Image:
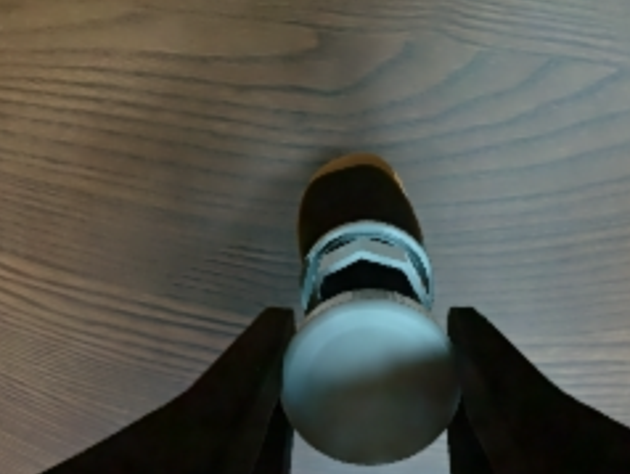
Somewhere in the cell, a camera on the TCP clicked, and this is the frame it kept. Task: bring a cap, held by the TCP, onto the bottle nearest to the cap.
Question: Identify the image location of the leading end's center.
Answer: [369, 366]

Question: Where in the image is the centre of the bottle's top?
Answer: [367, 309]

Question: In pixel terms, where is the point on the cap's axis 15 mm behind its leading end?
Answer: [370, 386]

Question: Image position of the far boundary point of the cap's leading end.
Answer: [371, 438]

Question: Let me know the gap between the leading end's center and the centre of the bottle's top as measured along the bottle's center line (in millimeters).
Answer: 8 mm

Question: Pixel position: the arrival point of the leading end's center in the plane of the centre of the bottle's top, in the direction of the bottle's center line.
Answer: [369, 348]

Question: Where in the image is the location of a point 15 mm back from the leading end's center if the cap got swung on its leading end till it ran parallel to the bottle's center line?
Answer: [370, 406]

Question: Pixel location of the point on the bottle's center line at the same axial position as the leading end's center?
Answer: [367, 325]

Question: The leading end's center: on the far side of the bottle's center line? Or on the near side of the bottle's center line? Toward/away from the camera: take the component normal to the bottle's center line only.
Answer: Far side

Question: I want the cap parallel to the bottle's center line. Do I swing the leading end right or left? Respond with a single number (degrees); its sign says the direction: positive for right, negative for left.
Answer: 0

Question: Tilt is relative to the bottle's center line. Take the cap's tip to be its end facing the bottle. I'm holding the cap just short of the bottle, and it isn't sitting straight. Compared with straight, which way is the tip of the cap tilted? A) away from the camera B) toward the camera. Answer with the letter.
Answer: A

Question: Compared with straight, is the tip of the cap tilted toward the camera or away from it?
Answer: The tip is tilted 14° away from the camera.

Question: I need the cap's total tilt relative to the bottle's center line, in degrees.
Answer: 14°
